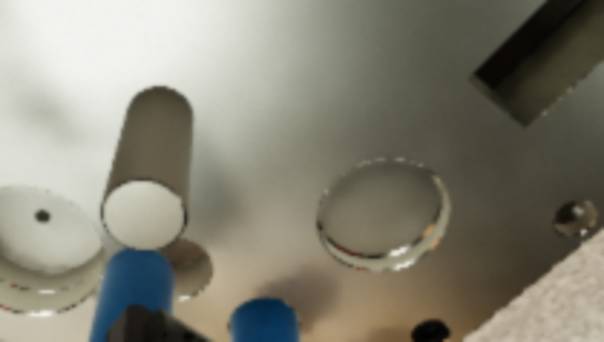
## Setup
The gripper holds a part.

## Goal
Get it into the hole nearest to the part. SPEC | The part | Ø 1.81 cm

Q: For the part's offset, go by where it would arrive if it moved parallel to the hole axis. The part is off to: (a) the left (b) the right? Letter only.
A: a
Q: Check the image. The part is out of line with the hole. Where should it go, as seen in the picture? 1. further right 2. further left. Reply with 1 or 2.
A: 1
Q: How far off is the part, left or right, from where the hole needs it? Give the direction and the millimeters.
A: 9.1 mm left
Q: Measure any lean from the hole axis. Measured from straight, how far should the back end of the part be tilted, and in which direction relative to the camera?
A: 6°, away from the camera
